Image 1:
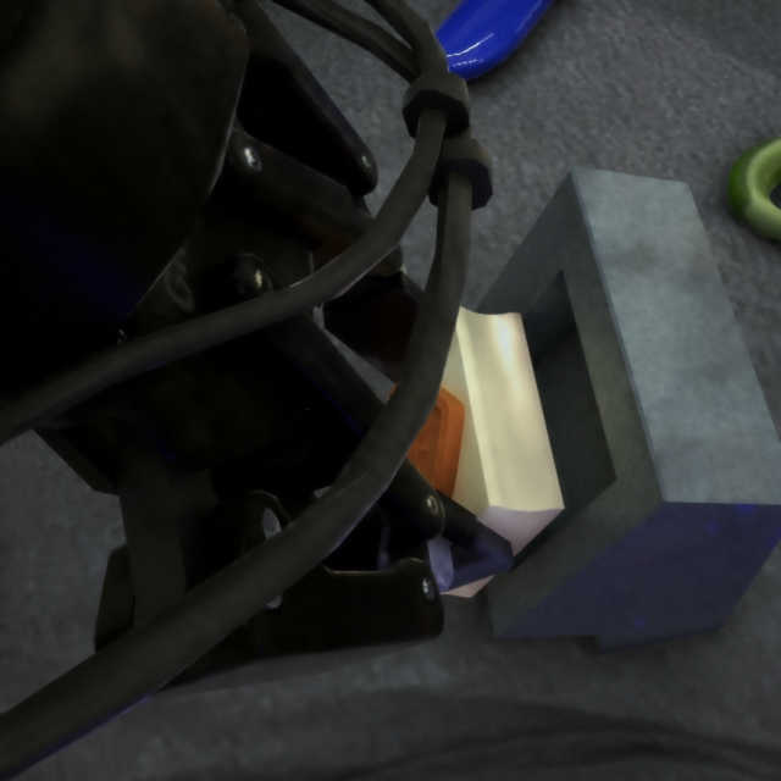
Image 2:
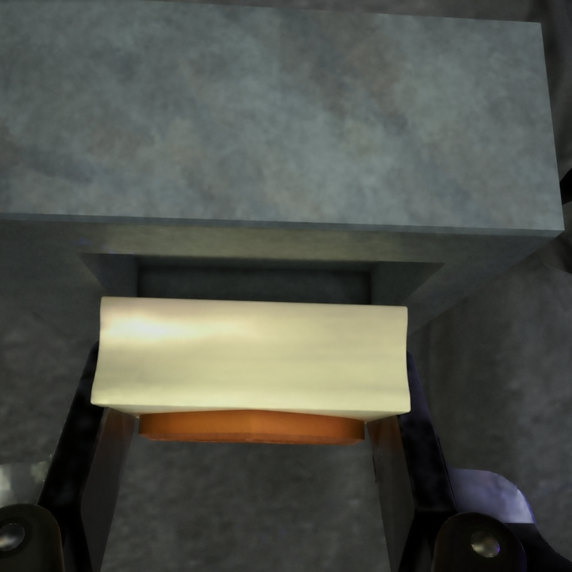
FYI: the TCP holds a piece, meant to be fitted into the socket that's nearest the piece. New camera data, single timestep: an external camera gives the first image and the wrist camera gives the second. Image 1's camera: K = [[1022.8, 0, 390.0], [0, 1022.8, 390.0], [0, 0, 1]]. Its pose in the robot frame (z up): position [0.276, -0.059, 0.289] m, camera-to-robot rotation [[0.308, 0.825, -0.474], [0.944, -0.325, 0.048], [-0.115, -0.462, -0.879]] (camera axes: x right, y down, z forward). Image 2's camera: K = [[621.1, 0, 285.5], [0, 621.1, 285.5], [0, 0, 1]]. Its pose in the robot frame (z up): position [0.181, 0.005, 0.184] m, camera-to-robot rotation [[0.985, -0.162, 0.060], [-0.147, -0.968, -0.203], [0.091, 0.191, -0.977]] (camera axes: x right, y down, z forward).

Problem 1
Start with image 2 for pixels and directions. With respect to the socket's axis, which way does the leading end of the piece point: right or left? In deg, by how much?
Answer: Right, 1°
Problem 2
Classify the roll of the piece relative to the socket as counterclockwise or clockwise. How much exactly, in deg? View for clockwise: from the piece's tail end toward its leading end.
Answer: Counterclockwise, 1°
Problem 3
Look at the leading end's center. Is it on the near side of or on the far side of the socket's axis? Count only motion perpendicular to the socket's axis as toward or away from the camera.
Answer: Far side
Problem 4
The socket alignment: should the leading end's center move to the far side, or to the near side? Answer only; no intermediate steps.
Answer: Near side
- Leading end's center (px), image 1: [496, 459]
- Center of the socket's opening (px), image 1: [534, 426]
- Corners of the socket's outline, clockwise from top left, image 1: [561, 268], [616, 479], [508, 575], [472, 387]
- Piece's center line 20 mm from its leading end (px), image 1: [419, 454]
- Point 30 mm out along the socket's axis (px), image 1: [412, 420]
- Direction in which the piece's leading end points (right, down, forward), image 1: [0.94, 0.08, 0.34]
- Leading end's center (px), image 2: [255, 329]
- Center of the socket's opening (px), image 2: [258, 300]
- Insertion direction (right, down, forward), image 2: [0.01, -0.97, 0.25]
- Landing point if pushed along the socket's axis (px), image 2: [255, 319]
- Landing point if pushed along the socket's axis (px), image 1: [504, 459]
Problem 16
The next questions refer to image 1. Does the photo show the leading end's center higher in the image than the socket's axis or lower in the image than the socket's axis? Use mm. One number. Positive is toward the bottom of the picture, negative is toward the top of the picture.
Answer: 8.0
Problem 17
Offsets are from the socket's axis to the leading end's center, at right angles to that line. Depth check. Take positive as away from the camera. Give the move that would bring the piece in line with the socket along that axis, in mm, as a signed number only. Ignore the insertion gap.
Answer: -14.7
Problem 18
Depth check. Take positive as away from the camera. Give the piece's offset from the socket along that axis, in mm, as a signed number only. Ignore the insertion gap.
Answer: +14.7
